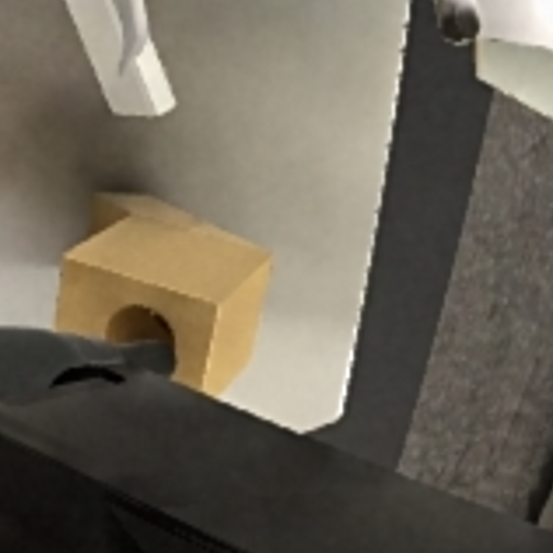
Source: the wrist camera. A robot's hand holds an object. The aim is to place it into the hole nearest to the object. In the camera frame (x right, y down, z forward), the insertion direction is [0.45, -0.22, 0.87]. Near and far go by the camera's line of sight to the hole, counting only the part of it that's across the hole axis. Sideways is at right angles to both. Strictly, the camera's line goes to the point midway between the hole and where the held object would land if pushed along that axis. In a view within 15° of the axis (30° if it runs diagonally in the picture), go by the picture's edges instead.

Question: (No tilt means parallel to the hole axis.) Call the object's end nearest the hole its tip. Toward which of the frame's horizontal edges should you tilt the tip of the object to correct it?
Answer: Toward the top edge
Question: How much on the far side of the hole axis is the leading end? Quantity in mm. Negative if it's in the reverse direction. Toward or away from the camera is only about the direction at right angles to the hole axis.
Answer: -4.2
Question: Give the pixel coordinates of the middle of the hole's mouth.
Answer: (140, 340)
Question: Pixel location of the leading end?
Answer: (157, 360)
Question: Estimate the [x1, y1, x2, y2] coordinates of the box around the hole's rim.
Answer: [106, 304, 175, 376]
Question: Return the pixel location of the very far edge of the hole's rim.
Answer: (116, 362)
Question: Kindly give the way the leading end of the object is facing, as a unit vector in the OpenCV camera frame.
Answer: [0.53, -0.02, 0.85]
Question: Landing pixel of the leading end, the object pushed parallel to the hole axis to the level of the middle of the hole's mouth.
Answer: (168, 350)
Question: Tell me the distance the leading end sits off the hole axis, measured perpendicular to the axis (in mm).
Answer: 7.5
